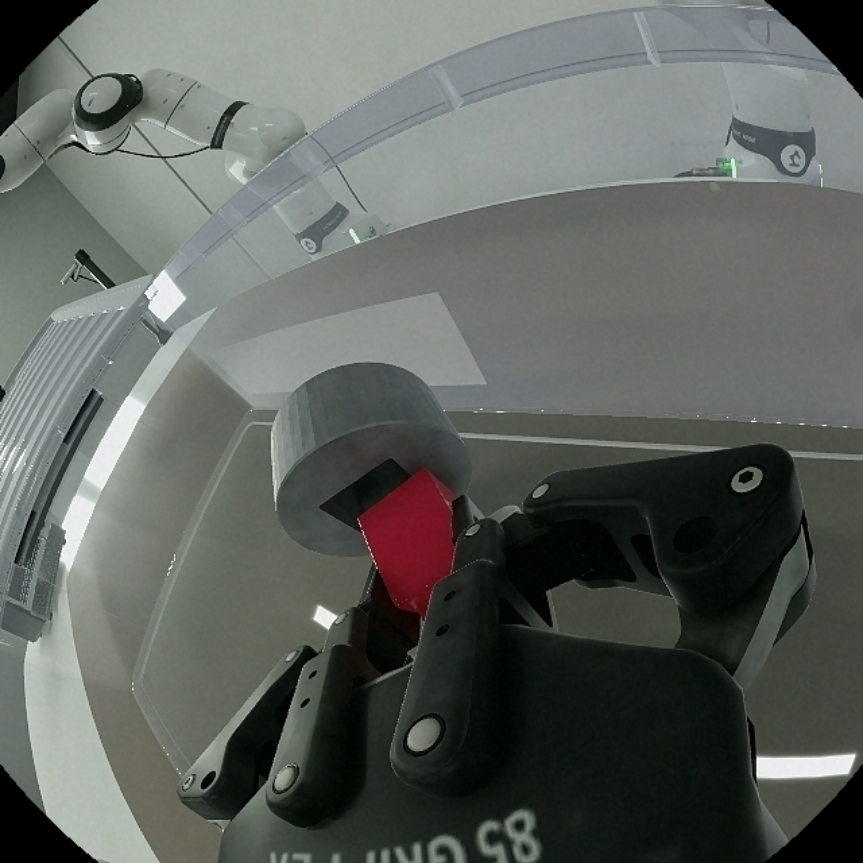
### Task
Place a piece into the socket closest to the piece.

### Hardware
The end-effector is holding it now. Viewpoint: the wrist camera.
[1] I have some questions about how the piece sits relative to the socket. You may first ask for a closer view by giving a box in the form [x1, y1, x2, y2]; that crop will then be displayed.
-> [250, 370, 550, 670]
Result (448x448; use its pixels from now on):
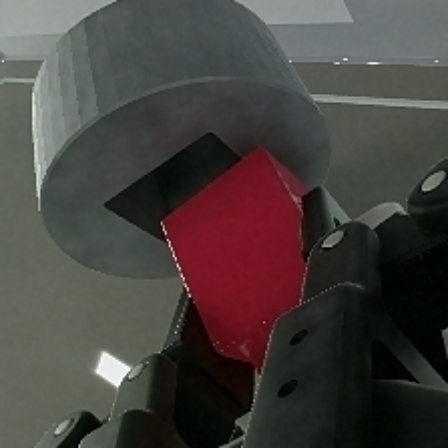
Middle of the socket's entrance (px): (193, 198)
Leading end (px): (241, 208)
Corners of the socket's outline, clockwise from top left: (101, 205), (210, 130), (276, 189), (179, 250)
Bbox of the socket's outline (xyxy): [101, 130, 276, 250]
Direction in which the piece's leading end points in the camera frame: [-0.40, -0.61, 0.68]
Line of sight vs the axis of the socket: 53°
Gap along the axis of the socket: 4.0 mm
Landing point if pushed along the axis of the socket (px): (237, 196)
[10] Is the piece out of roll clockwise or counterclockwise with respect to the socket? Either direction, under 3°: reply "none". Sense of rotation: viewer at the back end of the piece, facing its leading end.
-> none
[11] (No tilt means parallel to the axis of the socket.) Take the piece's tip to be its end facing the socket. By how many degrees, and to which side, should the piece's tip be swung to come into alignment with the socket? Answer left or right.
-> 4 degrees, right
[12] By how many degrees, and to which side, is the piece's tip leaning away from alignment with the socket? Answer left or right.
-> 4 degrees, left
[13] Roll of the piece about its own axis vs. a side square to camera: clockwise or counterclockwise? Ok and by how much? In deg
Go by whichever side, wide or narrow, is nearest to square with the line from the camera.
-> Counterclockwise, 17°
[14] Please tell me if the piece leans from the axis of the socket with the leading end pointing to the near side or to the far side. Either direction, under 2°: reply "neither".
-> neither
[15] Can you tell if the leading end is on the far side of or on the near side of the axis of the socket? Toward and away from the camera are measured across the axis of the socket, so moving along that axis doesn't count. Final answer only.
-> Far side
